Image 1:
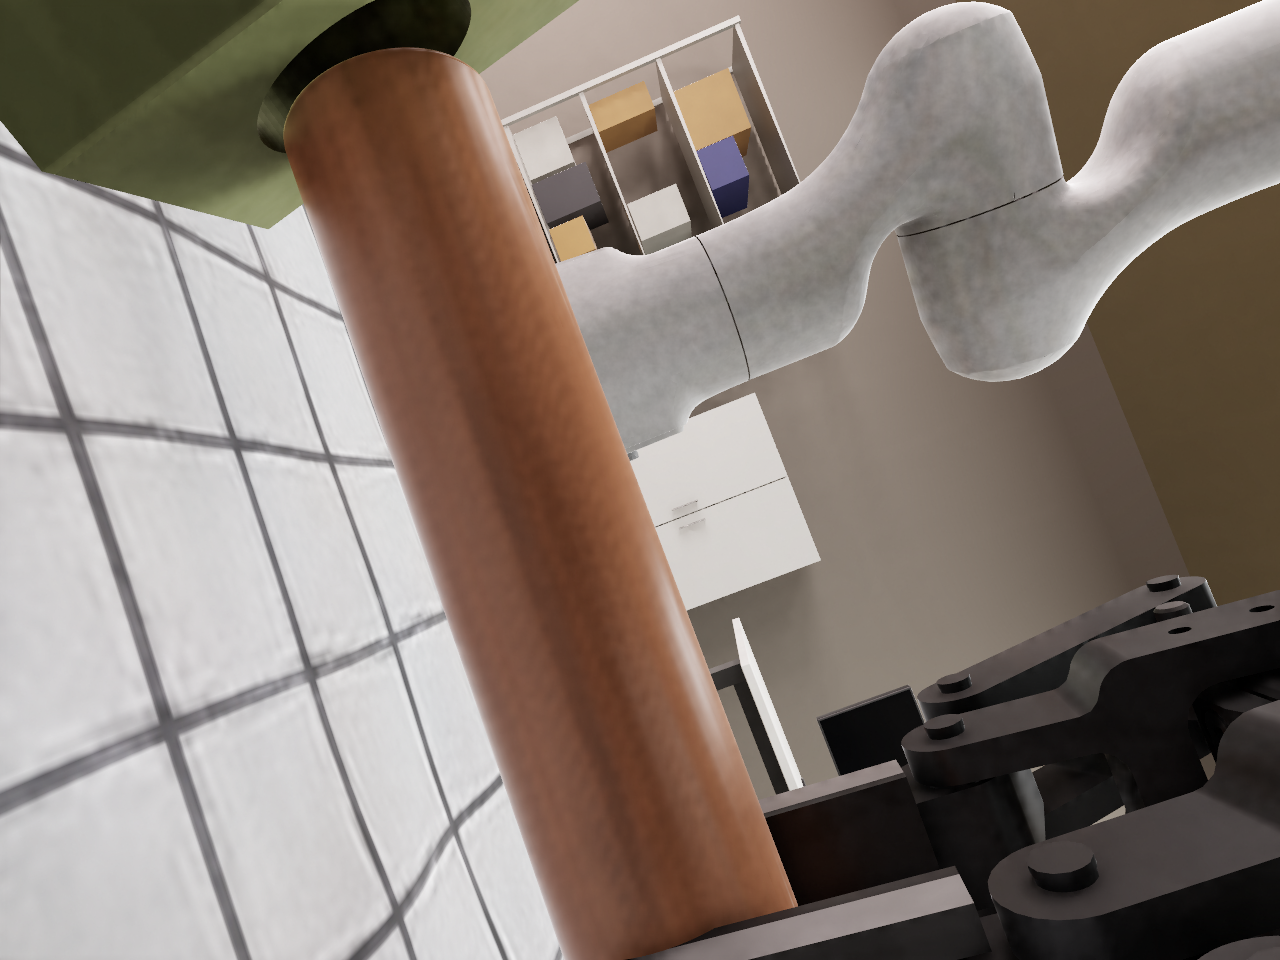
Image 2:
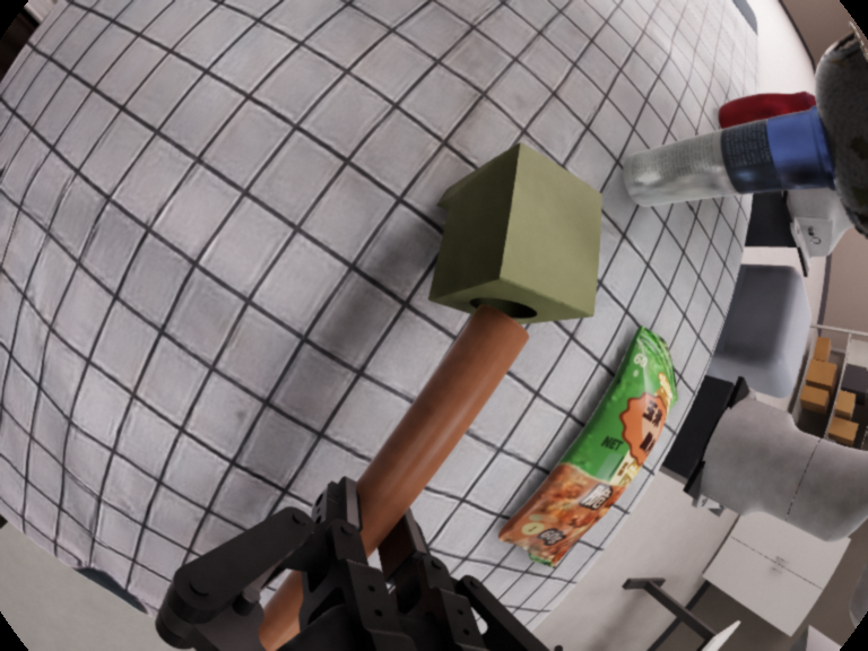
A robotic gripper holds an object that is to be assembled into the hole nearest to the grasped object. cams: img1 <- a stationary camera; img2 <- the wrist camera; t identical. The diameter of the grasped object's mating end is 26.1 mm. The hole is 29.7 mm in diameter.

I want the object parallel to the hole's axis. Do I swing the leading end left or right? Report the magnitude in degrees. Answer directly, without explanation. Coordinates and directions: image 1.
Left, 14°

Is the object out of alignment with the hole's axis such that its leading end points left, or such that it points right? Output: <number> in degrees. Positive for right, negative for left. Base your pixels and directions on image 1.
14

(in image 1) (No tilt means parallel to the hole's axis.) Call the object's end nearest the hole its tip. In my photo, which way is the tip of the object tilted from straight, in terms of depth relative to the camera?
Away from the camera

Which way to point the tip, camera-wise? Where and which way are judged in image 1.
Toward the camera.

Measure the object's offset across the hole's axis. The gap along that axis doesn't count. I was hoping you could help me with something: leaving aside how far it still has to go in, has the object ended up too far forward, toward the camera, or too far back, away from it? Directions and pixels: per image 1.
back

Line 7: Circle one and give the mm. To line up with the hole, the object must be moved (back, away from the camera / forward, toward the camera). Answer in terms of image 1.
Forward, toward the camera, 3.1 mm
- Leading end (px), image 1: (390, 120)
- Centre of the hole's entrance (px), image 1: (369, 76)
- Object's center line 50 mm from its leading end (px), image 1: (525, 493)
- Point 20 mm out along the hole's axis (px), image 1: (470, 222)
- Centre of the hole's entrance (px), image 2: (503, 308)
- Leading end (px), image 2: (505, 320)
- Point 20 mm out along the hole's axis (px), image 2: (494, 354)
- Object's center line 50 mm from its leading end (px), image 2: (439, 415)
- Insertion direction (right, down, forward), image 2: [0.21, -0.96, 0.16]
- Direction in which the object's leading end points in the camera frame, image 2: [0.57, -0.82, 0.07]
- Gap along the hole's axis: 4.3 mm
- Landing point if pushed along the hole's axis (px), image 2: (507, 310)
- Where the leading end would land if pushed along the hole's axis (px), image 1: (368, 89)
